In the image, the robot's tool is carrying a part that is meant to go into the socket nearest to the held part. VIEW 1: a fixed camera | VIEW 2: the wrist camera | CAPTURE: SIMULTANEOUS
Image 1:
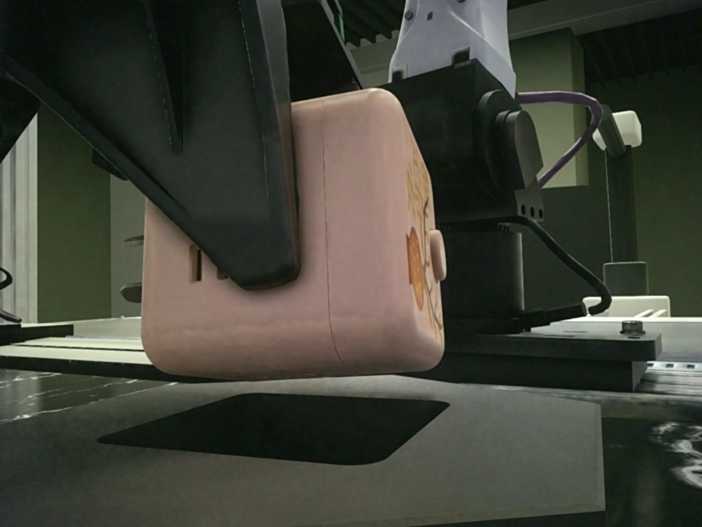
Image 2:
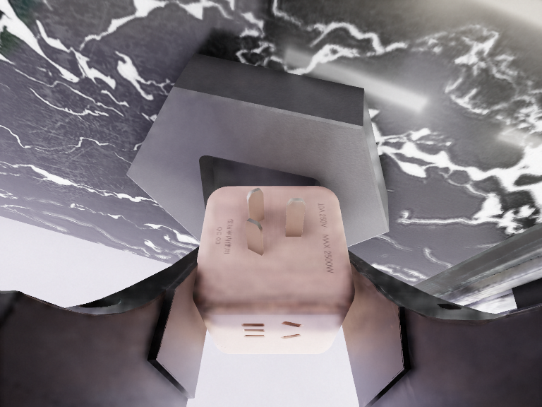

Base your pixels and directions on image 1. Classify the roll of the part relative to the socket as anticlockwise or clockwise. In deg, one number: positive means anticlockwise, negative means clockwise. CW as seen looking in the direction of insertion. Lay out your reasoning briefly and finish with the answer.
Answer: Across its leading end, its midline runs from [205, 379] to [425, 365]
Matched to the socket, that would run from [212, 380] to [422, 364]
So it's rolled about 7° anticlockwise
Answer: 7

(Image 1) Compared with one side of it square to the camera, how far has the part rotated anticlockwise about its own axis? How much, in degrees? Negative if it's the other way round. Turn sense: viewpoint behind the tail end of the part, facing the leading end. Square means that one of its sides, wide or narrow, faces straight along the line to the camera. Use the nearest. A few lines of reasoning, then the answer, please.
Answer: Across its leading end, its midline runs from [205, 379] to [425, 365]
Square to the camera, that would run from [192, 377] to [425, 368]
So it's rolled about 19° clockwise
Answer: -19

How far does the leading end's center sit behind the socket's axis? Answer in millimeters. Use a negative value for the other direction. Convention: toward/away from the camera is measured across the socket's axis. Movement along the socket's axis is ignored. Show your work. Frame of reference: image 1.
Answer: Image 1: leading end at [310, 372], socket at [292, 419]
Image 2: leading end at [272, 220], socket at [256, 203]
Let g be the gap along the axis, d the offset away from image 1's camera, and s the offset to the right in image 1
s ≈ 4.3 mm
In image 1 it looks 10.4 mm out along the axis: 0.98 g + 0.2 d = 10.4
In image 2 it looks 10.6 mm across the axis (right is positive): 0.85 d + 0.52 s = 10.6
Solving: g = 8.6 mm, d = 9.8 mm
Answer: 9.8

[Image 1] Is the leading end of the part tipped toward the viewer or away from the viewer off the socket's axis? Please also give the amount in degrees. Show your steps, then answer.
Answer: If it were straight, the part would be seen about 83° from end-on
It's seen about 94° from end-on
Its tail end leans 94 - 83 = 11° away from the viewer, so its leading end points toward the viewer
Answer: Toward, 11°
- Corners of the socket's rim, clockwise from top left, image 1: [83, 442], [246, 392], [455, 401], [375, 468]
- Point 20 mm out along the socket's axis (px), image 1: [290, 326]
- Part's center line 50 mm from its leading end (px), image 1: [304, 173]
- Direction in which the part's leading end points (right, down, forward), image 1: [0.04, 0.97, -0.24]
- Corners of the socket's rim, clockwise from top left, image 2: [198, 153], [323, 180], [299, 241], [206, 220]
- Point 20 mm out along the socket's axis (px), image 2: [247, 235]
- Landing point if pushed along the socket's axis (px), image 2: [275, 207]
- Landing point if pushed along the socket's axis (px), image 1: [311, 409]
